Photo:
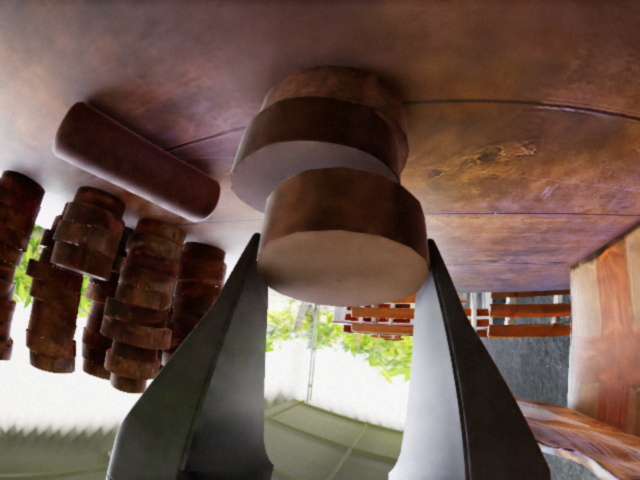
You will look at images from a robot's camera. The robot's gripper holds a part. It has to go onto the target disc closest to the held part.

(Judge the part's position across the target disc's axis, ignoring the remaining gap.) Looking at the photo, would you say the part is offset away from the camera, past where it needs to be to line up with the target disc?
No
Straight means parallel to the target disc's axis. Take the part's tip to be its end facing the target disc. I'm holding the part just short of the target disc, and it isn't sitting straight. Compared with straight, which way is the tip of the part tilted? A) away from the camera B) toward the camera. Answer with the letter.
A
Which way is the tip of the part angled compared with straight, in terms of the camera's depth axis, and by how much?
Away from the camera, 10°
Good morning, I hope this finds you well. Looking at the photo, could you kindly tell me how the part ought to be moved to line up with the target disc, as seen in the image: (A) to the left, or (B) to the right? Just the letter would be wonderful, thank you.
A
